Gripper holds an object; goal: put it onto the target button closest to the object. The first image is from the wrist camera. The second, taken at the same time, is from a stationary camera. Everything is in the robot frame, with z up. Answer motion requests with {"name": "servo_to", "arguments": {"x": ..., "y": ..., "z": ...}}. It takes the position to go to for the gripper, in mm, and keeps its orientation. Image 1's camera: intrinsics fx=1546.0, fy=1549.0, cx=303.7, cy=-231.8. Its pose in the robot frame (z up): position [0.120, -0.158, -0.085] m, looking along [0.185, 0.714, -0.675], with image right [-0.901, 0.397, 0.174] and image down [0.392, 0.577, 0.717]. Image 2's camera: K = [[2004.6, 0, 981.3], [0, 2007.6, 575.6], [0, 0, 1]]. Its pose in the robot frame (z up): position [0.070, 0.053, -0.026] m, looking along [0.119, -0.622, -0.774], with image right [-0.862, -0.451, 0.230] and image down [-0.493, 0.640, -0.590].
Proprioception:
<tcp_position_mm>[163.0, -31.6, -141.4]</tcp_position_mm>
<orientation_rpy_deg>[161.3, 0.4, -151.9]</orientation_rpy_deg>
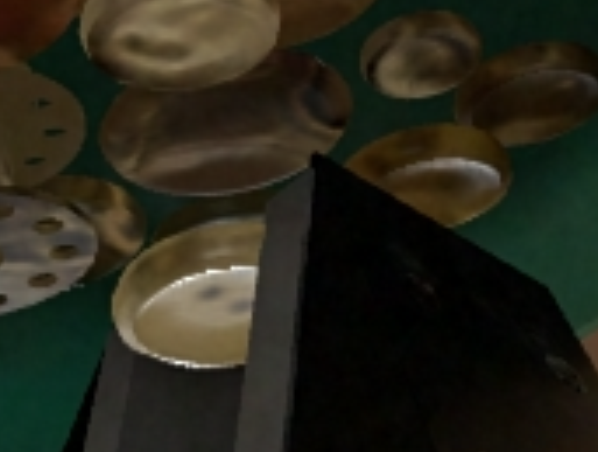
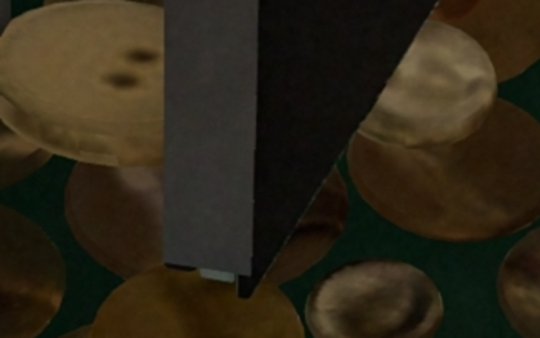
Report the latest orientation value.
[161.3, 0.4, -151.9]

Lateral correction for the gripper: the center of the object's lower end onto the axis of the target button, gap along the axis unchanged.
{"name": "servo_to", "arguments": {"x": 159.1, "y": -36.0, "z": -141.4}}
